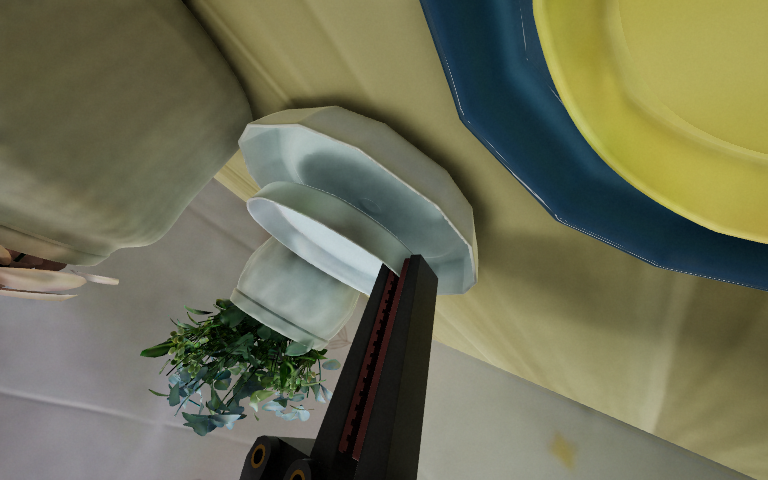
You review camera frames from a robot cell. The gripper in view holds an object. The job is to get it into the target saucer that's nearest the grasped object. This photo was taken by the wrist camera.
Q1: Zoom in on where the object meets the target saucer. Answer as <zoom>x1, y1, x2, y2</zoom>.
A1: <zoom>120, 0, 550, 430</zoom>
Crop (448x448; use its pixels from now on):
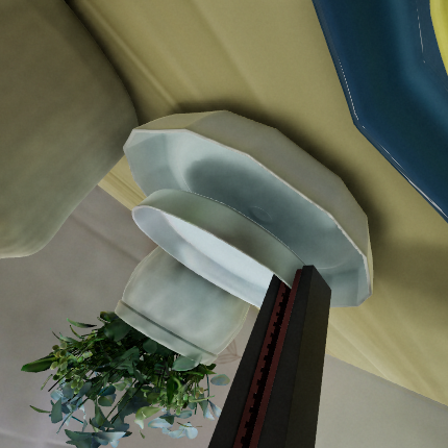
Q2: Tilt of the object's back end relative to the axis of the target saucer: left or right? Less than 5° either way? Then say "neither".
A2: neither
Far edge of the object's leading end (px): (226, 265)
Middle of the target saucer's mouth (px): (243, 241)
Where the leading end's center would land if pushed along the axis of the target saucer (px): (238, 247)
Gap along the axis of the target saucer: 1.6 mm
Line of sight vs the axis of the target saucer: 71°
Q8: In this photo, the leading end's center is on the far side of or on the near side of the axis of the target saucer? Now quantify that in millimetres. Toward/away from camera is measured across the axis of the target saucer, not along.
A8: Far side, 11.9 mm
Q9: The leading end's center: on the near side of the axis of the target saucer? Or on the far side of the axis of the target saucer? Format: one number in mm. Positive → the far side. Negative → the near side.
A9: 11.9
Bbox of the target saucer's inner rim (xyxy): [126, 132, 368, 306]
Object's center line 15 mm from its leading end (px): (223, 271)
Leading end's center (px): (237, 249)
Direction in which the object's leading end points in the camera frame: [0.46, -0.81, 0.35]
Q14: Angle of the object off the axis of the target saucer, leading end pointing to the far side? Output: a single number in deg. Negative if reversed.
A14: 0
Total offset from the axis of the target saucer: 12.0 mm
